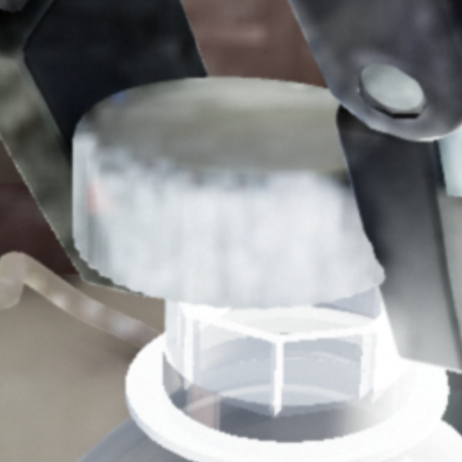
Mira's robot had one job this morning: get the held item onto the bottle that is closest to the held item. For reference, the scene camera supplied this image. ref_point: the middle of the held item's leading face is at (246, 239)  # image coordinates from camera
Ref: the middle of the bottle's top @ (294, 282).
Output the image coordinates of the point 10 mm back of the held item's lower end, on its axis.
(250, 136)
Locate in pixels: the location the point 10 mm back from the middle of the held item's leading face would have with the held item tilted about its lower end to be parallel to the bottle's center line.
(249, 137)
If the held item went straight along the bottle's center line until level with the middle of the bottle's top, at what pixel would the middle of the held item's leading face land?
(245, 307)
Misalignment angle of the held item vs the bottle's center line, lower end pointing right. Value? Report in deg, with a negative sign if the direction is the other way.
-1
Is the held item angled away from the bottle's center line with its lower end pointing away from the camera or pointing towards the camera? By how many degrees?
1 degree towards
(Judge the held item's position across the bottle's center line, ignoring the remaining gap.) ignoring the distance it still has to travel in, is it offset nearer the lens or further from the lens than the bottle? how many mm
nearer the lens, 5.4 mm
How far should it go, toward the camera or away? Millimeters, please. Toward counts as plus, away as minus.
-5.4 mm
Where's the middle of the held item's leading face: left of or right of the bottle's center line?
Left
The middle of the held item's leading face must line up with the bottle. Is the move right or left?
Right
